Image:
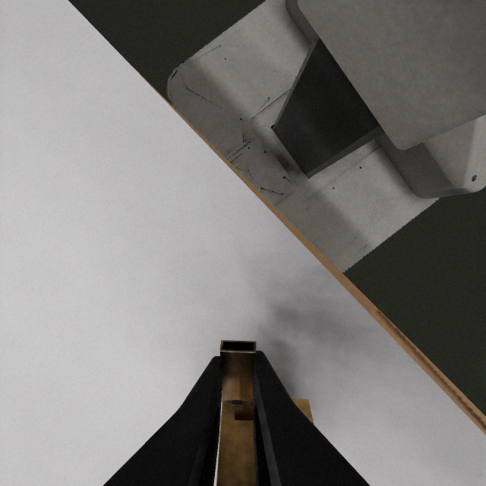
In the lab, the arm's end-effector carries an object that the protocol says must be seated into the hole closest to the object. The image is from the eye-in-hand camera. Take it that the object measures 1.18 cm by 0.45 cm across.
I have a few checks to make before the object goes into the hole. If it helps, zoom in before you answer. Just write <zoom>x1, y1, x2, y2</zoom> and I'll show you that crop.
<zoom>120, 280, 290, 450</zoom>
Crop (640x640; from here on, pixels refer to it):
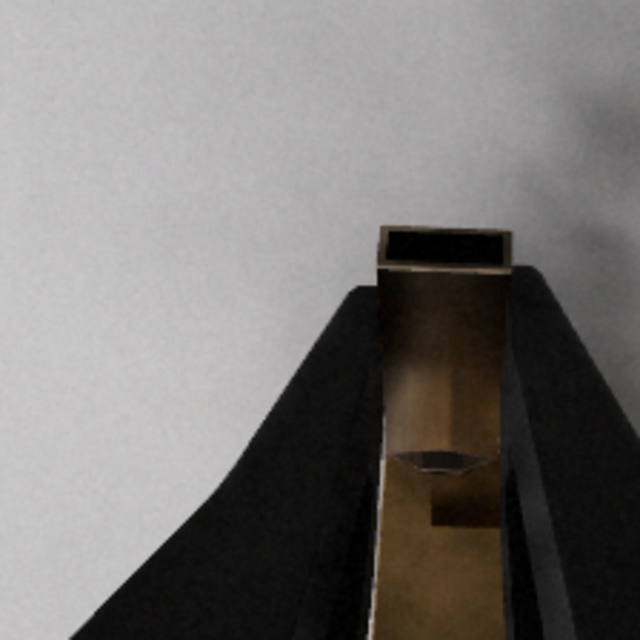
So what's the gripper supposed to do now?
Swing the object's back end 9° to the far side, pivoting on its leading end. Shift the object 5.6 mm right and 3.2 mm to the near side. Then slide it straight in.
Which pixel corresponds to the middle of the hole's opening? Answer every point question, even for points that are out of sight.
x=492, y=499
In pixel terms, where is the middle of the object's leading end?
x=442, y=454
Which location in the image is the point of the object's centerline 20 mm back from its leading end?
x=443, y=354
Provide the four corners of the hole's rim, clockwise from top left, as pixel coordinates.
x=431, y=471, x=553, y=474, x=557, y=529, x=429, y=526
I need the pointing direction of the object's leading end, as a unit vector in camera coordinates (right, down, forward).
[-0.02, 0.81, 0.59]
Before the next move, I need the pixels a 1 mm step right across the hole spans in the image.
9.4
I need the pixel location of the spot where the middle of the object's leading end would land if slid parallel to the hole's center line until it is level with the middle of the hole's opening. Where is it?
x=442, y=468
